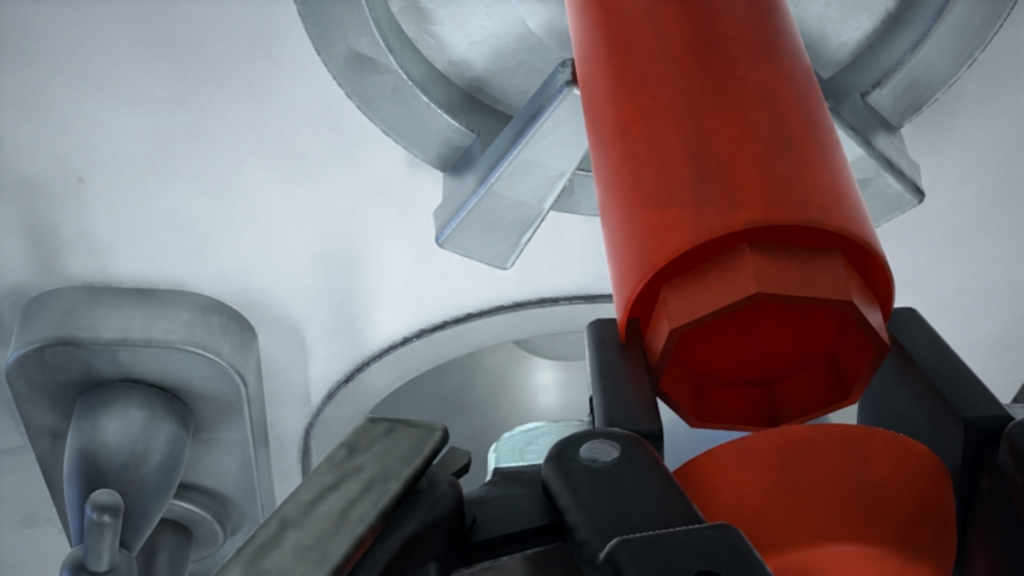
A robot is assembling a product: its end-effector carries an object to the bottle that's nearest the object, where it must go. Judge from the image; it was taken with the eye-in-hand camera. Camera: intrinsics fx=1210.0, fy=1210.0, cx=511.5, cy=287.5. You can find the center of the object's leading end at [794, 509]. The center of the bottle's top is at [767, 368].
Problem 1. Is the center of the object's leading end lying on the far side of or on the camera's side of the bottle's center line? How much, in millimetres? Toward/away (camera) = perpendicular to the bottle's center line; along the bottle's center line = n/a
far side, 5.2 mm
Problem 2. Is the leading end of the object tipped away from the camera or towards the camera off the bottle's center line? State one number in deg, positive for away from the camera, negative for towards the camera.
1
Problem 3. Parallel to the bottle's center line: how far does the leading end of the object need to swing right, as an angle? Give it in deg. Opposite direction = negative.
0
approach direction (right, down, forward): [-0.02, -0.76, 0.65]
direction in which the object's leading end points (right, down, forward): [-0.01, -0.75, 0.66]
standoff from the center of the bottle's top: 16.6 mm
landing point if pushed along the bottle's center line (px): [771, 392]
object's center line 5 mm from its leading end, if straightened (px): [801, 547]
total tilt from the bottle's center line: 1 deg
